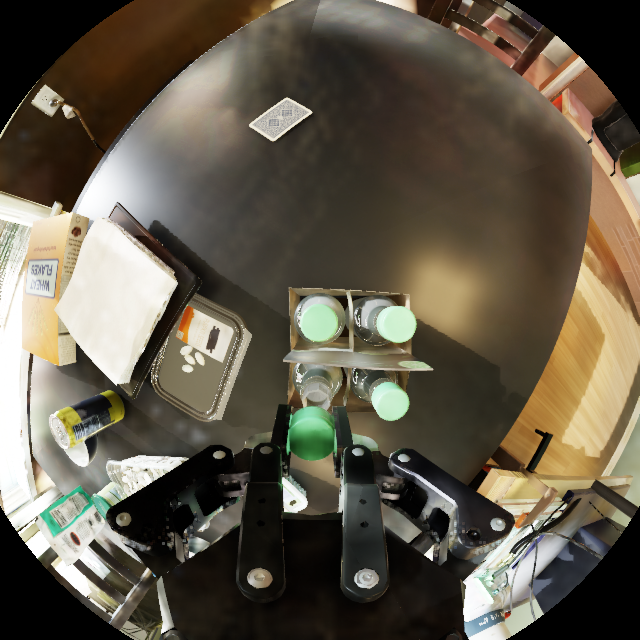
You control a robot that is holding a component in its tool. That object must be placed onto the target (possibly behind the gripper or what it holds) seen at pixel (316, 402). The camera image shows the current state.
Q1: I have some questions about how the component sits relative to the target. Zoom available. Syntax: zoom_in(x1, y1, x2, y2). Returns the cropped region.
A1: zoom_in(250, 380, 360, 490)
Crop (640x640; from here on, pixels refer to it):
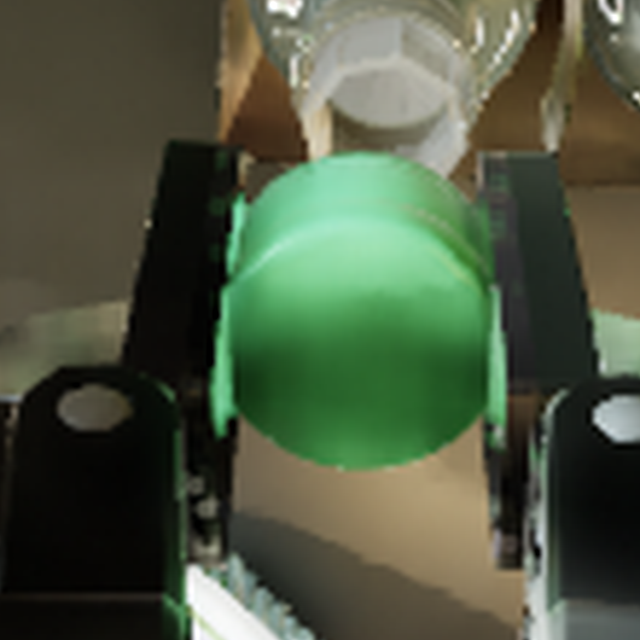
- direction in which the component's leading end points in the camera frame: [-0.02, 0.01, 1.00]
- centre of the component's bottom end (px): [362, 270]
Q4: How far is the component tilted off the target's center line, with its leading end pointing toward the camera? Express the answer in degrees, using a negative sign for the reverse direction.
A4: -3.1
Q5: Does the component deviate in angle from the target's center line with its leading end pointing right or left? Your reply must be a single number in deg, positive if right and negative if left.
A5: -1.0
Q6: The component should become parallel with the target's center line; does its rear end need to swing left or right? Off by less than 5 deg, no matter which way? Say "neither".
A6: neither
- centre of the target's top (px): [385, 132]
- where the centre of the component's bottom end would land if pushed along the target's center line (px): [372, 131]
